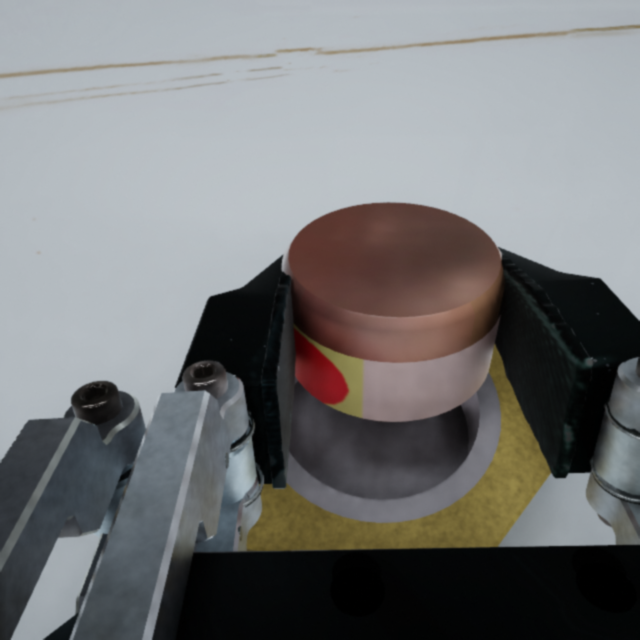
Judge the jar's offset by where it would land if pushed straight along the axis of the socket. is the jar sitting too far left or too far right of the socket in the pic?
too far right
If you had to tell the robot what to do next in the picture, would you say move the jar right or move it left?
I'd say move it left.
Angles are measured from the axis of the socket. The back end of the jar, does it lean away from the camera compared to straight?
Yes
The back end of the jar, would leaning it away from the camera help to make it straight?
No
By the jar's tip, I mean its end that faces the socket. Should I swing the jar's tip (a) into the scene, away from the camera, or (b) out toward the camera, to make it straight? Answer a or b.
a
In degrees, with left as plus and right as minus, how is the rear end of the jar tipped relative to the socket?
+3°
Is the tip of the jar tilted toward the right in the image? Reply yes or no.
yes
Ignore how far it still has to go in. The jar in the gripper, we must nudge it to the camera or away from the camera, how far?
To the camera, 9.1 mm.
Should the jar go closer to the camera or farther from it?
Closer
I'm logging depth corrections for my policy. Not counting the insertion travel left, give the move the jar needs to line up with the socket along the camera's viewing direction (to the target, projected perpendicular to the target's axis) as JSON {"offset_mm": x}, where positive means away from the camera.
{"offset_mm": -9.1}
